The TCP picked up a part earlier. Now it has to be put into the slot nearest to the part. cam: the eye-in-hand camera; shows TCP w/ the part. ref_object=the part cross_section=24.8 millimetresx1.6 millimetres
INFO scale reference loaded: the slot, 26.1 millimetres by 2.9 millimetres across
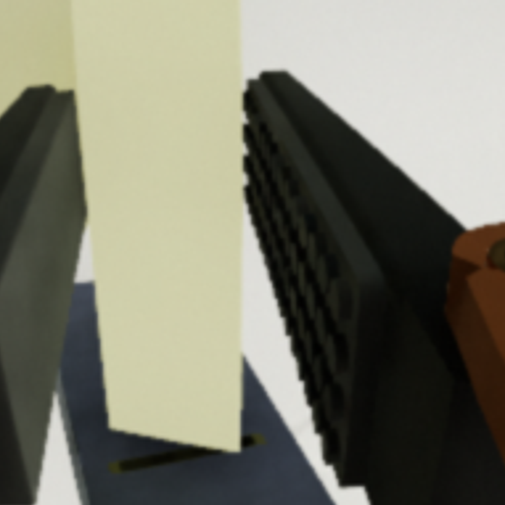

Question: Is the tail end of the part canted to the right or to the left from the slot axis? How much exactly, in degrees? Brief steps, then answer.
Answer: Leading end at [173, 439]
50 mm back along its center line: [161, 187]
If it were straight, that would be at [164, 188]
The difference has a component of 2.9 px to the left
At about 6.64 px/mm, that's 2.9 / 6.64 = 0.4 mm
Its tail end leans asin(0.4 / 50) = 0° that way
So: 0°
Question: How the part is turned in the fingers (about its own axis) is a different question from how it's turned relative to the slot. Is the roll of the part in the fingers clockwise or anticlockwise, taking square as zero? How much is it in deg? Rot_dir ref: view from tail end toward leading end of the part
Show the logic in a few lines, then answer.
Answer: Across its leading end, its midline runs from [111, 427] to [239, 450]
Square in the fingers, that would run from [106, 441] to [240, 435]
So it's rolled about 20° clockwise
So: clockwise, 20°
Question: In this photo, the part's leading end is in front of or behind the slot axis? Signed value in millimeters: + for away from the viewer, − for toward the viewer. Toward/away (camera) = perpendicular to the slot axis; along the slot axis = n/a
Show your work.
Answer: Leading end at [173, 439], slot at [188, 453]
Gap along the axis ≈ 3.5 mm
Pushed straight in, it lands at [174, 453]
Its miss has a component of 1.1 px away from the viewer
Scale that way ≈ 3.6 px/mm
Offset = 1.1 / 3.6 = 0.3 mm
So: 0.3
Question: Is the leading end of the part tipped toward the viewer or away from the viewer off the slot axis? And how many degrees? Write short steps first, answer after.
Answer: If it were straight, the part would be seen about 48° from end-on
It's seen about 48° from end-on
Its tail end leans 48 - 48 = 0°
So: 0°
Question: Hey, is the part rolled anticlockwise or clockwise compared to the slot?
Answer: clockwise
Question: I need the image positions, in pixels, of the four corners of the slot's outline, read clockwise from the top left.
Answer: [117, 461], [251, 434], [256, 444], [121, 472]
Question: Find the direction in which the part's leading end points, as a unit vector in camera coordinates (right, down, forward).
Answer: [0.04, 0.92, 0.38]
